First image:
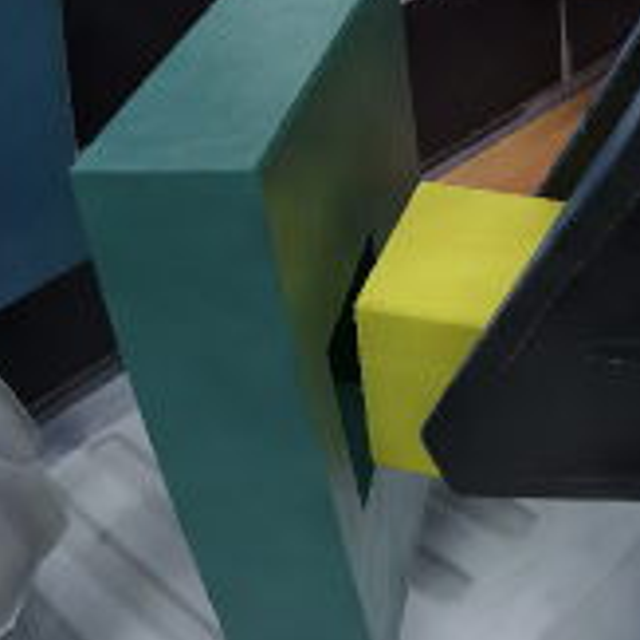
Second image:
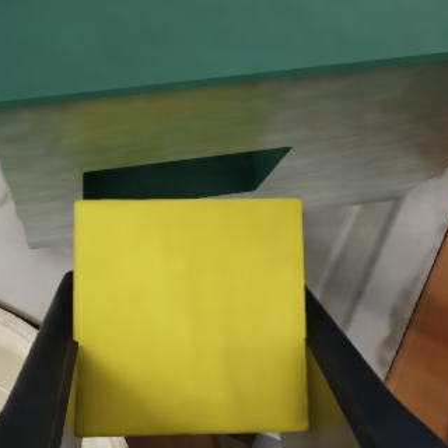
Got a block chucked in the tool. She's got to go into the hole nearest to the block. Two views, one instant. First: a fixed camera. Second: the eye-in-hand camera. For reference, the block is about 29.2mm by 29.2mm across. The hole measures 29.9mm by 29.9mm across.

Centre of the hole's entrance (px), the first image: [366, 369]
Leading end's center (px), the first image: [394, 321]
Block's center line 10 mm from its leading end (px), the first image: [462, 332]
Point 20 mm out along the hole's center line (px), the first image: [498, 371]
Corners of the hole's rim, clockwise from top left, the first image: [371, 229], [397, 384], [363, 513], [326, 351]
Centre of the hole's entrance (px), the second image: [179, 182]
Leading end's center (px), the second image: [182, 209]
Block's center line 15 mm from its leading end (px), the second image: [183, 316]
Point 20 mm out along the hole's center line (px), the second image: [199, 311]
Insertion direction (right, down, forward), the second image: [-0.16, -0.96, 0.22]
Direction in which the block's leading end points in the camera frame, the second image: [-0.02, -0.99, 0.15]
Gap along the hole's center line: 6.1 mm
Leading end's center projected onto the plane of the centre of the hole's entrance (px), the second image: [175, 168]
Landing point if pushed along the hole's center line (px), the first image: [353, 320]

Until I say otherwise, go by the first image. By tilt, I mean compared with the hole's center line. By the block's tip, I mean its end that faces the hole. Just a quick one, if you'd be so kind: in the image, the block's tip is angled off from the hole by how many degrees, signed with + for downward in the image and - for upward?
-9°

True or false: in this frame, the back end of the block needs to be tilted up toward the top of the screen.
True

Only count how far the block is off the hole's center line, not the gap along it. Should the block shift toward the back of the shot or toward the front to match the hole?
Toward the back

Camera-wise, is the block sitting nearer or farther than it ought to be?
nearer

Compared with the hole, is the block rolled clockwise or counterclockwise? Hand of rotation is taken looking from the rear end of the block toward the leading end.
Counterclockwise

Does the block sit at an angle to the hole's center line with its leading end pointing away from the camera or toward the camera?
Away

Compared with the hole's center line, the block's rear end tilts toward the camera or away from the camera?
Toward

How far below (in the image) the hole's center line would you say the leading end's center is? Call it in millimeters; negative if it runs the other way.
-7.0

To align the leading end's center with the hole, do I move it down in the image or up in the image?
Down

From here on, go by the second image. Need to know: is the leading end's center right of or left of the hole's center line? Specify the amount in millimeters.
0.2 mm left
